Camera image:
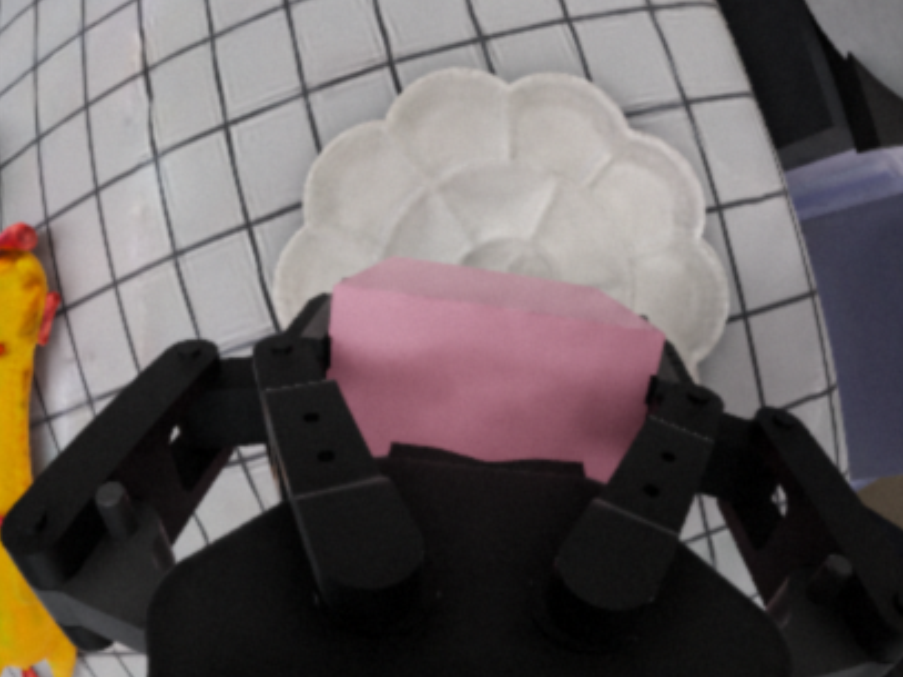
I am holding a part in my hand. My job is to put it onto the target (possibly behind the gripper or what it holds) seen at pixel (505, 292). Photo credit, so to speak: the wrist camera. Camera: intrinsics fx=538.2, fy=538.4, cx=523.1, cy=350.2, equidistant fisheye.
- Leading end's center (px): [480, 371]
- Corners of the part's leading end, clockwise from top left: [391, 255], [599, 287], [560, 473], [372, 447]
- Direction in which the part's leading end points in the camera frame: [-0.06, -0.25, 0.97]
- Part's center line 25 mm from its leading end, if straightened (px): [479, 385]
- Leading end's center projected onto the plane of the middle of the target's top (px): [480, 363]
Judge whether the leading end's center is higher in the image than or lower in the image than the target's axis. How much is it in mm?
26.2 mm lower
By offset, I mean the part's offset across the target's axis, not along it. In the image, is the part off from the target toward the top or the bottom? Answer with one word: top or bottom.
bottom
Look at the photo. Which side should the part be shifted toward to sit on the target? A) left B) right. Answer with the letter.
B
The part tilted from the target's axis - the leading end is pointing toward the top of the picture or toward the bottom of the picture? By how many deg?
7° up
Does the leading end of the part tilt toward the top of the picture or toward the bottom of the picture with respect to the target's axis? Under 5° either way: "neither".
Up
